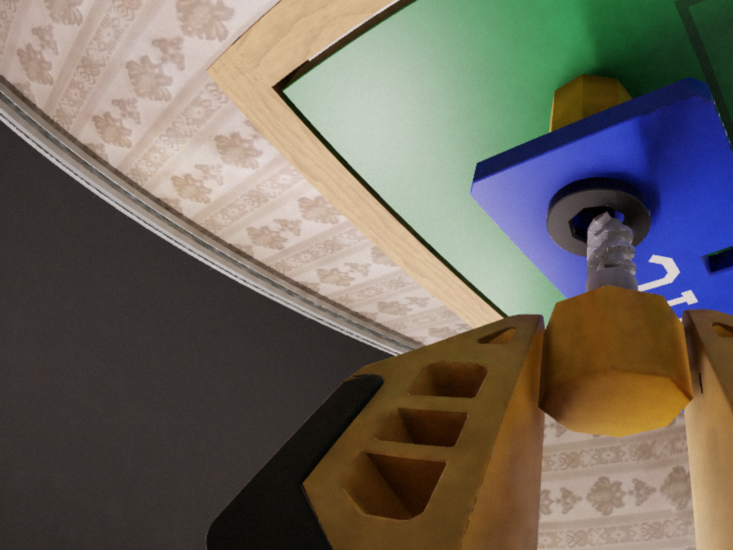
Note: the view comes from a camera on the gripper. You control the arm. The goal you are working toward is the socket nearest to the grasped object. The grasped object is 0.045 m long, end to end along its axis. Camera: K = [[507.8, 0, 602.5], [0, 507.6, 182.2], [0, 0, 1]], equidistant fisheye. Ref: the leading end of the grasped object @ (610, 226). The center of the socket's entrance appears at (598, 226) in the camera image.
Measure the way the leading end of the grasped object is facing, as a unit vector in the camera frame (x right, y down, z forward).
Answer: [-0.01, -0.60, 0.80]
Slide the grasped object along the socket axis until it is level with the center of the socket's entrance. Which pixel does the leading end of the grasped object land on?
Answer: (609, 221)
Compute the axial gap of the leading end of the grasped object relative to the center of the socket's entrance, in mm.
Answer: 1.6
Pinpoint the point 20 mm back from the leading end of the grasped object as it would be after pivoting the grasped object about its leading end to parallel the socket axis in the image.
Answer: (614, 301)
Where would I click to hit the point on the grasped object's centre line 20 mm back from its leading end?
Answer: (612, 294)
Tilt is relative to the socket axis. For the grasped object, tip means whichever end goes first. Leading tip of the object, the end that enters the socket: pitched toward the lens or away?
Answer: Away
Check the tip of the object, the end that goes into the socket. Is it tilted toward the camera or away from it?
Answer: Away from it
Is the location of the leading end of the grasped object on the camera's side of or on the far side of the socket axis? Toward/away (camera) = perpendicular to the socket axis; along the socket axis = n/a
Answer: Camera's side
